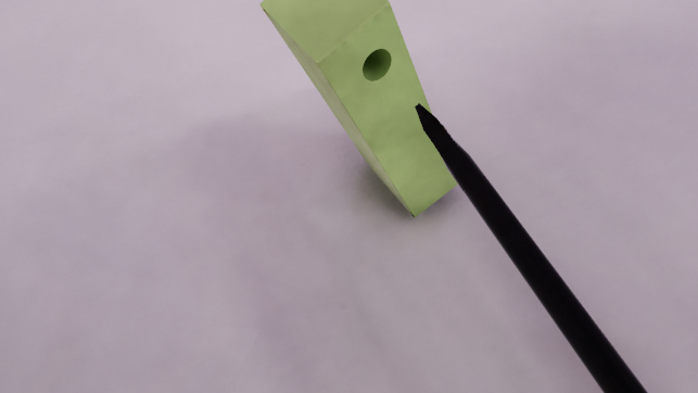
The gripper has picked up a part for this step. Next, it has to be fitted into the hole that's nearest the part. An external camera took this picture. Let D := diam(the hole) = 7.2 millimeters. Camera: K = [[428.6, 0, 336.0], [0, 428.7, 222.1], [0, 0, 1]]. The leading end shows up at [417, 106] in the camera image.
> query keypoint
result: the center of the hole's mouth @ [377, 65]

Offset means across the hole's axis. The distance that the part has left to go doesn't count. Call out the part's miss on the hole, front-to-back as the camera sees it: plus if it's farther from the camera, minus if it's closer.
+4 mm
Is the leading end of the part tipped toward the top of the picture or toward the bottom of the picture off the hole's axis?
Up
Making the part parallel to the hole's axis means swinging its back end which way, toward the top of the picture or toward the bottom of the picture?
Up
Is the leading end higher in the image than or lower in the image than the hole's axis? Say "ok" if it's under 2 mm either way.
ok
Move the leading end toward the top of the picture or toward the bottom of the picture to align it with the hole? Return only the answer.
Up
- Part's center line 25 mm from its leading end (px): [484, 197]
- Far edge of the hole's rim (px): [386, 73]
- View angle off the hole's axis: 43 degrees
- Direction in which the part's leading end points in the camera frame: [-0.36, -0.78, 0.51]
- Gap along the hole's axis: 13 mm
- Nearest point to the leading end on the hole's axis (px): [410, 94]
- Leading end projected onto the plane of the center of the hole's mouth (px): [385, 77]
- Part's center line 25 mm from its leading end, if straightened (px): [502, 180]
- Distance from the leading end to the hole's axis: 4 mm
